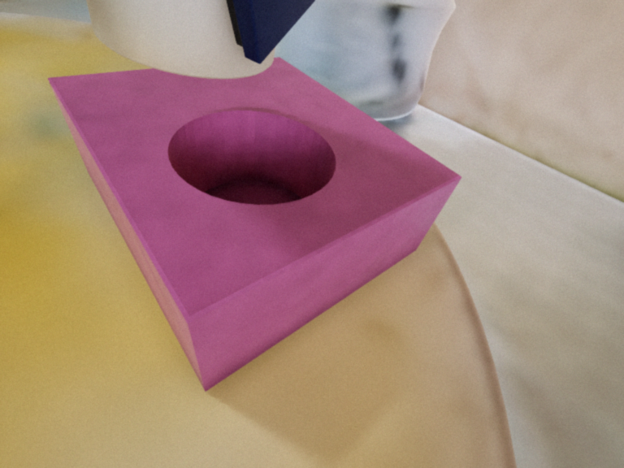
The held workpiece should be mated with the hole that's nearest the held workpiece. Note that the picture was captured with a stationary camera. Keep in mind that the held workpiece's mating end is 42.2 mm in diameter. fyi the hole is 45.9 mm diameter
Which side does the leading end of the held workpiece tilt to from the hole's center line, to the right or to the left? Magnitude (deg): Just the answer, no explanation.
Left, 4 degrees
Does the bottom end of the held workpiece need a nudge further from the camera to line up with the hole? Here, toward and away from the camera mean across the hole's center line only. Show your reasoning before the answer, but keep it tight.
Leading end at [191, 43], hole at [256, 149]
Gap along the axis ≈ 20.4 mm
Pushed straight in, it lands at [199, 117]
Its miss has a component of 29.3 px further from the camera
Scale that way ≈ 1.8 px/mm
Offset = 29.3 / 1.8 = 16.3 mm
Answer: No
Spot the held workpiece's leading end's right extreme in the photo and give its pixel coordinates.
[272, 58]
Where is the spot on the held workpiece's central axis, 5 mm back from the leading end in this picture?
[190, 20]
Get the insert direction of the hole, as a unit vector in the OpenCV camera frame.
[-0.16, 0.68, 0.72]
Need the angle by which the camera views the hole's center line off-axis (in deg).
58 degrees
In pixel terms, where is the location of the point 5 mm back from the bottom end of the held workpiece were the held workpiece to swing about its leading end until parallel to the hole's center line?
[189, 20]
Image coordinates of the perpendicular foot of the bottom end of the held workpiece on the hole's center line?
[259, 74]
